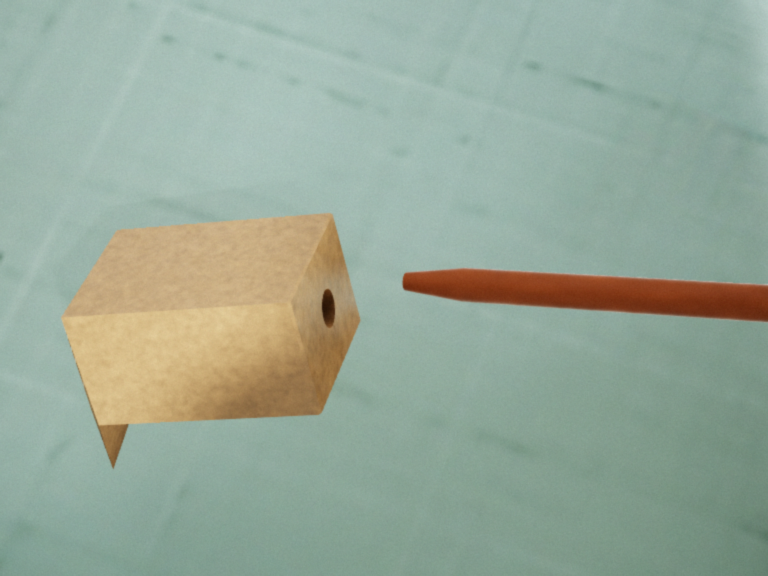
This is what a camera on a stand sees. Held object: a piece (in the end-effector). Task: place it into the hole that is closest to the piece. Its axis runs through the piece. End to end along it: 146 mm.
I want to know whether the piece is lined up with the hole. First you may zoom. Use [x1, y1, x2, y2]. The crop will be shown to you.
[280, 150, 590, 460]
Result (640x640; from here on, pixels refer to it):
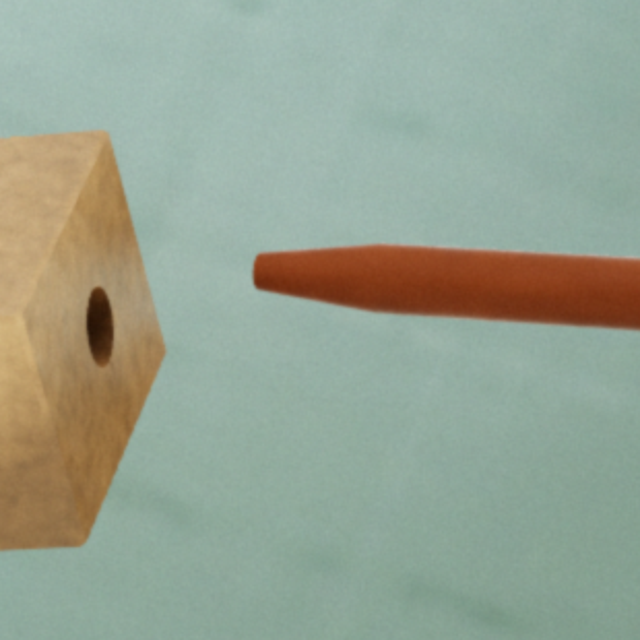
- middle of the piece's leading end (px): (259, 271)
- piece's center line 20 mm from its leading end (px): (461, 281)
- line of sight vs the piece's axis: 68 deg
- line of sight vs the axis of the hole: 71 deg
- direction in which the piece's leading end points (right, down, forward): [-0.92, -0.05, 0.38]
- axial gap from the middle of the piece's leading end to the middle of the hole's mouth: 16.3 mm
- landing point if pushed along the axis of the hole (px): (95, 282)
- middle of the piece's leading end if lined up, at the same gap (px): (263, 316)
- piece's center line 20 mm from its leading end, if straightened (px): (466, 257)
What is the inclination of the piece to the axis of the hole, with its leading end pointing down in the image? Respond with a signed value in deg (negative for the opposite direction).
-6
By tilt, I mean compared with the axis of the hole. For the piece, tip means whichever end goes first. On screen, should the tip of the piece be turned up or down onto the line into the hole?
down
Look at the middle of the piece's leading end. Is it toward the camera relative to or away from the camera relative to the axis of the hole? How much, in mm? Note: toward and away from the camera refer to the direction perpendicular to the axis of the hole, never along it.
0.4 mm toward
